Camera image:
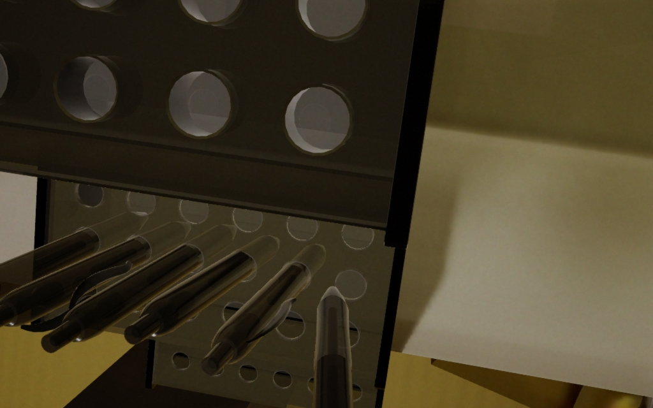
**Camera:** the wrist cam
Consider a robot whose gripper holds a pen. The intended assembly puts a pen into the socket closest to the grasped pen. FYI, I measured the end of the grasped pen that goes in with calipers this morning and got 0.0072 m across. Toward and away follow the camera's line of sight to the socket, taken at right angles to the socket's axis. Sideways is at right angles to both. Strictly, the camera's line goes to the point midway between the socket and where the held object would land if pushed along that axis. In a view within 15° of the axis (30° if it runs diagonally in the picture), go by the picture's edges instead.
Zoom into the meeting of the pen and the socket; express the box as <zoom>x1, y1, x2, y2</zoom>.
<zoom>270, 240, 380, 350</zoom>
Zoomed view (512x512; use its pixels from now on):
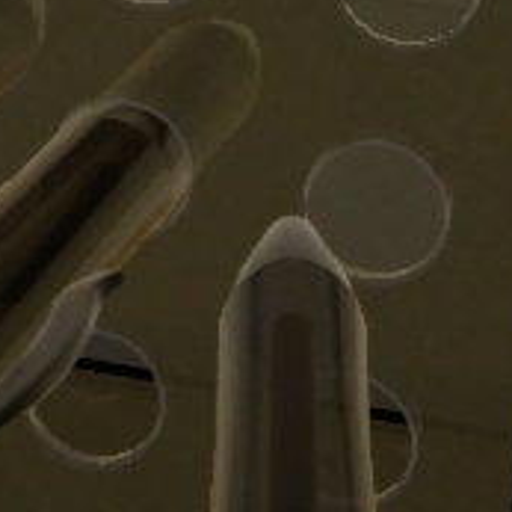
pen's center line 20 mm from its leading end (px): x=292, y=349
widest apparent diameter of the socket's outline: 140 px
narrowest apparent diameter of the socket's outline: 133 px
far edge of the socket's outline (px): x=347, y=274
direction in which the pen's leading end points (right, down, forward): [0.01, -0.30, 0.95]
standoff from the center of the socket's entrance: 6.3 mm
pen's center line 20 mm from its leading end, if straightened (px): x=255, y=311
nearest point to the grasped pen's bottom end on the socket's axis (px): x=365, y=235
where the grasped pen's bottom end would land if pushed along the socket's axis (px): x=302, y=211

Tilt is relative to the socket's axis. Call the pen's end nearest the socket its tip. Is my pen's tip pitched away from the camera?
No.

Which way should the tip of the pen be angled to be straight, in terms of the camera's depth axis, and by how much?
Away from the camera, 5°

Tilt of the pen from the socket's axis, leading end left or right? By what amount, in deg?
10 degrees left

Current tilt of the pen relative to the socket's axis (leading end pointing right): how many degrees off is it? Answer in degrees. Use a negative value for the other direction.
-10

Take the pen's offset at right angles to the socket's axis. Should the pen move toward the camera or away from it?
toward
